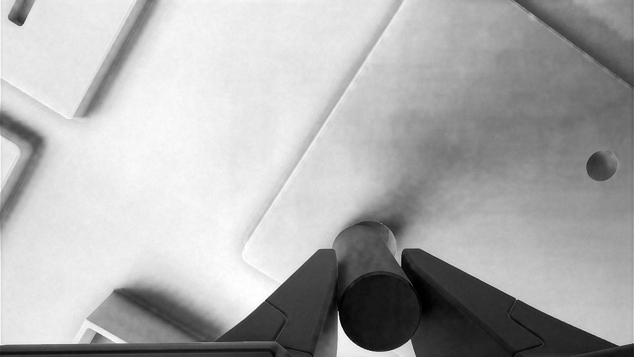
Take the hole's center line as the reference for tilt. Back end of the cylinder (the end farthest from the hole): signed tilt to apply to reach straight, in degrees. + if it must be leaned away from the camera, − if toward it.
6°
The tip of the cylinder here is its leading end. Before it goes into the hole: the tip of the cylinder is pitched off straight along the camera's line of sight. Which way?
Away from the lens
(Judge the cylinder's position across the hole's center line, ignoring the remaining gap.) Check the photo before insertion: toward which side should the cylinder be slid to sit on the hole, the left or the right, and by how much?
The right, 3.3 mm
